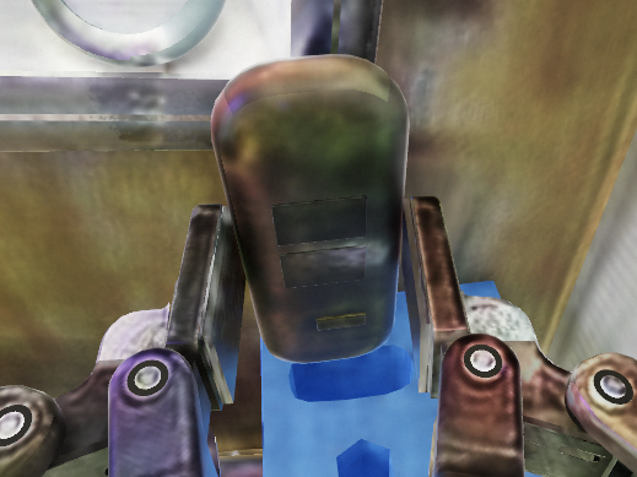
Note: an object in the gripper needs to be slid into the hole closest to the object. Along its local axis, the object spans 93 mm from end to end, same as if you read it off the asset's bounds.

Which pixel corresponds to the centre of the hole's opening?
x=351, y=373

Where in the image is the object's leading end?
x=330, y=347

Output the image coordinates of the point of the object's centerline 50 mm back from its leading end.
x=319, y=234

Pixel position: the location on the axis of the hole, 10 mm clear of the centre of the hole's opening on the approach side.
x=350, y=355

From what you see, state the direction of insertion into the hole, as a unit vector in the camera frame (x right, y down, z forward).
[0.00, 0.73, 0.68]

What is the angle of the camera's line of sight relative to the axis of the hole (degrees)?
33°

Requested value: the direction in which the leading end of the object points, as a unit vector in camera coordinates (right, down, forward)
[-0.01, 0.66, 0.75]

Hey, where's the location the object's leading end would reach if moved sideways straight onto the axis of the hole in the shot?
x=348, y=325

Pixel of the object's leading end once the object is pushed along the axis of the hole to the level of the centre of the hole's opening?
x=334, y=395

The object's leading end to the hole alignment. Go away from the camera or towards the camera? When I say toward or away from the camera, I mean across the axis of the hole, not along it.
away

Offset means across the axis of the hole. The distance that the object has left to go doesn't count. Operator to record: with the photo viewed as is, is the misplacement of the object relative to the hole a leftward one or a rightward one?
Leftward

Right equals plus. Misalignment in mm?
-5.8 mm

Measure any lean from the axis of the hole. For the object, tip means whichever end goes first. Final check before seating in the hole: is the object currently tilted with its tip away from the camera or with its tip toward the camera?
It is tilted with its tip 6° away from the camera.

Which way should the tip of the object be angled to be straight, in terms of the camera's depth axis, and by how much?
Toward the camera, 6°

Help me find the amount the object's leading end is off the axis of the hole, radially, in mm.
9.4 mm
